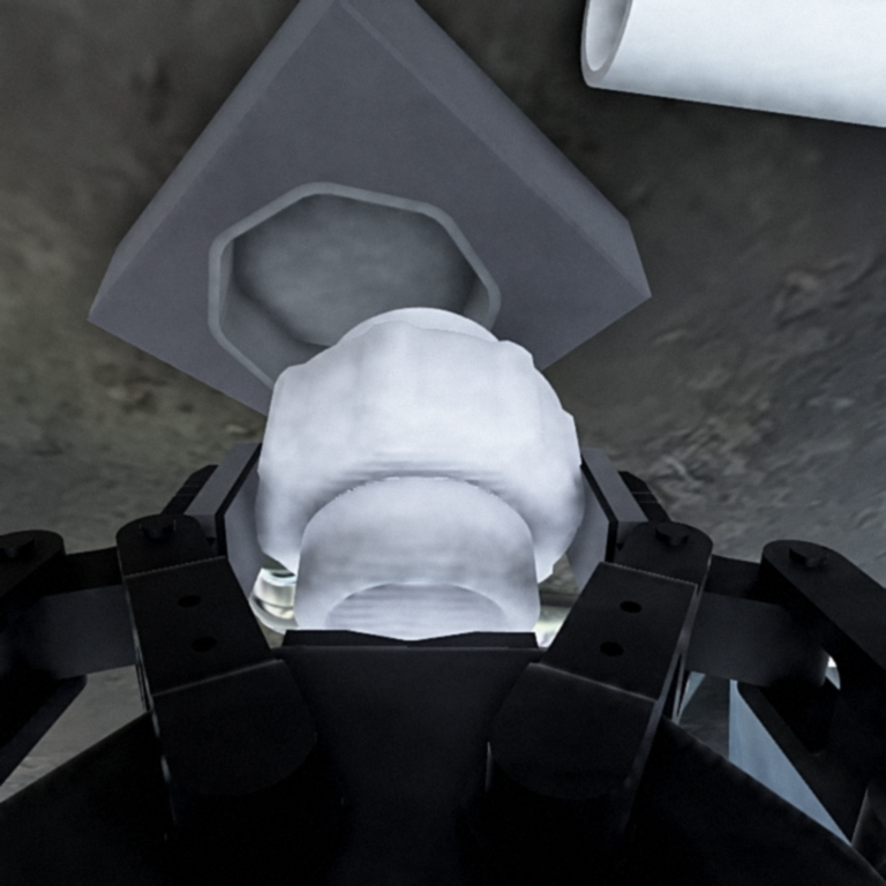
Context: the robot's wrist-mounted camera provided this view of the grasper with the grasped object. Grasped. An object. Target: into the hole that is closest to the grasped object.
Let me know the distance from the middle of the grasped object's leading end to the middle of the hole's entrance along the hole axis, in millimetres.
22.9

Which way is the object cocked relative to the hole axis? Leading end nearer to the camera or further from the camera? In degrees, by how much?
3° further

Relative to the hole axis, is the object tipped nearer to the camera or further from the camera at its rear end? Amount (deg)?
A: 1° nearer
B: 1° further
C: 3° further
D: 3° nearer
D

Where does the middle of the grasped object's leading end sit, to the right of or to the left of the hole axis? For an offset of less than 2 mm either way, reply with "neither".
Right

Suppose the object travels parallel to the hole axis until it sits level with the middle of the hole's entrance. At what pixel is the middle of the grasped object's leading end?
(419, 310)

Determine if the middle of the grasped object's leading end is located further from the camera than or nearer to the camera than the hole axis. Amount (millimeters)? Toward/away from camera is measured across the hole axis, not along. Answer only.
2.8 mm nearer

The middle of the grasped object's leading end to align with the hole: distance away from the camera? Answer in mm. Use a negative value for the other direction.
2.8

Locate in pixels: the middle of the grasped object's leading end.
(419, 375)

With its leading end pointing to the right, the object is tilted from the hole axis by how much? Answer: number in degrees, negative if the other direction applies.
1

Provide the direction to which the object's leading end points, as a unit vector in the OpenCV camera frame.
[-0.01, -0.74, 0.67]

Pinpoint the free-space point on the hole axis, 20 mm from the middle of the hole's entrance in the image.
(348, 371)

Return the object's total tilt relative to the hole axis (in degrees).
3
